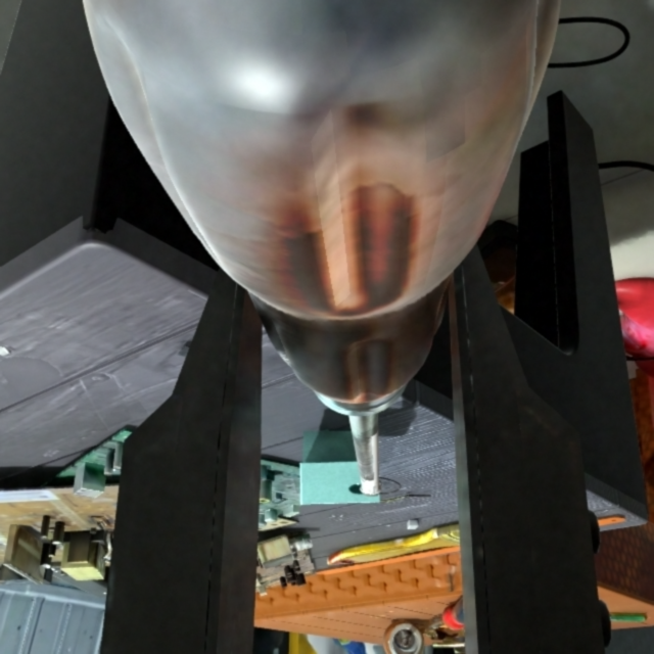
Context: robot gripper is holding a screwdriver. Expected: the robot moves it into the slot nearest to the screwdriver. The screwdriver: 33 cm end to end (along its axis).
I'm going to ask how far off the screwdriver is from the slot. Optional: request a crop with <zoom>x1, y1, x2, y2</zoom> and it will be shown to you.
<zoom>320, 440, 430, 550</zoom>
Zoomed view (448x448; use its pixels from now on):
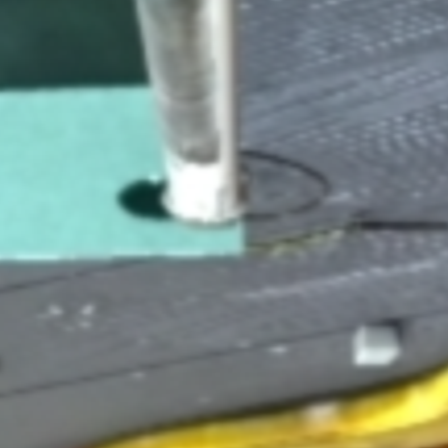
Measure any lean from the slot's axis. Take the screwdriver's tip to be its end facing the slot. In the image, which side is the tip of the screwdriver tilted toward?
Right
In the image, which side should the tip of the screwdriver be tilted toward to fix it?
Left
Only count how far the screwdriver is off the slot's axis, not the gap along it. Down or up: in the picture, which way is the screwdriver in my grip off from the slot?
down
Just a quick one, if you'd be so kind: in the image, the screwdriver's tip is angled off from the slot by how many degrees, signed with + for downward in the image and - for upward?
+6°
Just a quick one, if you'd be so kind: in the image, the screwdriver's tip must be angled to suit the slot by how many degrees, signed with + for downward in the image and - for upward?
-6°
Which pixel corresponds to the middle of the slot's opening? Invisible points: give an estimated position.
(161, 199)
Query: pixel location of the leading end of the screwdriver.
(209, 225)
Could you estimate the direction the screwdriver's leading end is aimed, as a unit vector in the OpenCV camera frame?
[0.06, 0.31, 0.95]
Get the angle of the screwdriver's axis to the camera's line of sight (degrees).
6°
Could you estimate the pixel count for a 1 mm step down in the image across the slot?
9.2
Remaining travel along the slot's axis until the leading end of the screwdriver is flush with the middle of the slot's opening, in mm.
Unclear from nearly end-on: roughly 0 to 27 mm. A look from the side would help.
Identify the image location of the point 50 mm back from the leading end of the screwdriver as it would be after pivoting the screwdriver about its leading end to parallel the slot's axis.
(234, 222)
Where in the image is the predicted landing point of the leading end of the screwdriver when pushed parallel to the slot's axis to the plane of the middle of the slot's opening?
(207, 225)
